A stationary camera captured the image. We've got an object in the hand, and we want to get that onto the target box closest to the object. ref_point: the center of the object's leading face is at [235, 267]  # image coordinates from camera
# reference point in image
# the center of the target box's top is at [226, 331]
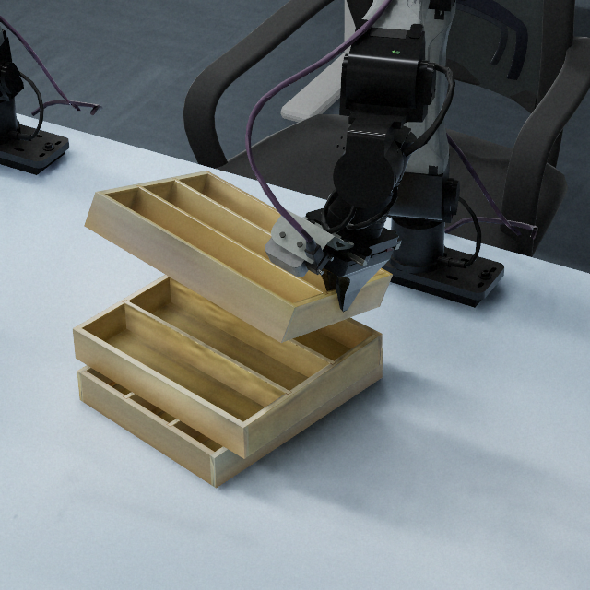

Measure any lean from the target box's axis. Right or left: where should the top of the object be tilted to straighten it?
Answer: left
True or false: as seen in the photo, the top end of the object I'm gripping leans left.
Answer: False
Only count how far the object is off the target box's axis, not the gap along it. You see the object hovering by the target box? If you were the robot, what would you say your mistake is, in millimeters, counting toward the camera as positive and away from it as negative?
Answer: -20 mm
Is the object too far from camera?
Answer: Yes
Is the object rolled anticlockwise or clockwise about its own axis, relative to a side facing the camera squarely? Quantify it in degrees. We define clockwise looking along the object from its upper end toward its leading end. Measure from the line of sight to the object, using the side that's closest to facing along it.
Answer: Clockwise, 26.0°
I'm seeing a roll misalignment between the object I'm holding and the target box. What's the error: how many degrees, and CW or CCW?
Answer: 8.9° CCW
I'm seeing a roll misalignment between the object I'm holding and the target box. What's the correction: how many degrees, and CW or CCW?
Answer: 8.9° CW
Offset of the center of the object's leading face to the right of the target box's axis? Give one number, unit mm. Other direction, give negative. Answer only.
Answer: +11
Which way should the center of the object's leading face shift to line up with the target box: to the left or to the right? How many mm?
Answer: Left, 11 mm
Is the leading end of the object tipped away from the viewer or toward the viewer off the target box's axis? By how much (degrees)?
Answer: Toward, 11.4°
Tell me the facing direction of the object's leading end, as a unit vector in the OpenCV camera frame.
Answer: [-0.34, 0.87, 0.36]
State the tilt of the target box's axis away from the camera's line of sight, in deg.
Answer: 54.1°
